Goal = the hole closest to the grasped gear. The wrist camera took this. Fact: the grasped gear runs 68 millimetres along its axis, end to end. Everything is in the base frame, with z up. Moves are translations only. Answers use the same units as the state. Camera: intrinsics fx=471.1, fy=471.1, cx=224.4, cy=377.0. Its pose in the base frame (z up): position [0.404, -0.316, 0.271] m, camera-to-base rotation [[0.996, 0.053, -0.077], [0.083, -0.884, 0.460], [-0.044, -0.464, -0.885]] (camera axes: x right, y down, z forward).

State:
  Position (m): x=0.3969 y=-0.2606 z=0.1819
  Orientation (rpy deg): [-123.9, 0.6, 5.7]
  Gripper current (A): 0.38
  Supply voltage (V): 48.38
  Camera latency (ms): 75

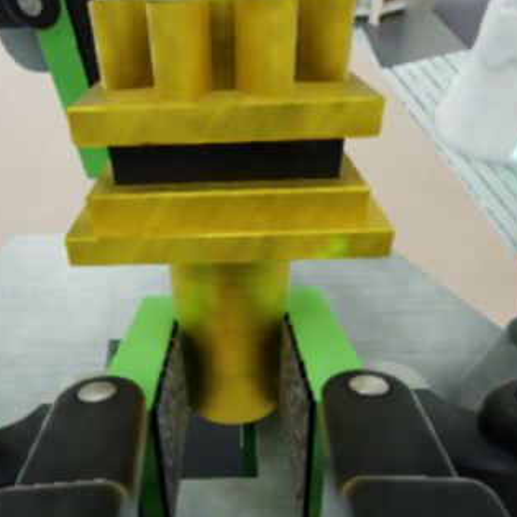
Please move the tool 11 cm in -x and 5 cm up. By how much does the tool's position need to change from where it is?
x=-0.1100 y=0.0000 z=0.0500
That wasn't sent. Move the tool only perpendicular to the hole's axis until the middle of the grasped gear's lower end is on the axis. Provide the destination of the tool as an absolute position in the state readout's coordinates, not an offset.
x=0.3837 y=-0.2615 z=0.1819
